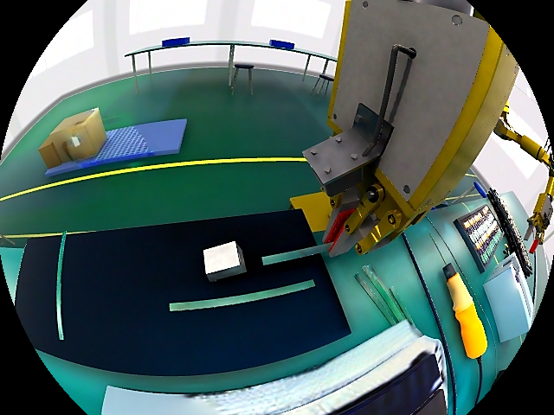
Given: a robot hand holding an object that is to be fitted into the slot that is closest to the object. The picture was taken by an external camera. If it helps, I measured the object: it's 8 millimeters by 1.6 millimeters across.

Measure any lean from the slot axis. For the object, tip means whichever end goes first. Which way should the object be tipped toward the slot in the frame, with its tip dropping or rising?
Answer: dropping
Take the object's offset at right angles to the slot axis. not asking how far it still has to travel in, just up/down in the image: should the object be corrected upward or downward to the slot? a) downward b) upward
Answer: b
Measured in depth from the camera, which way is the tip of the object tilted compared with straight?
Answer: Toward the camera
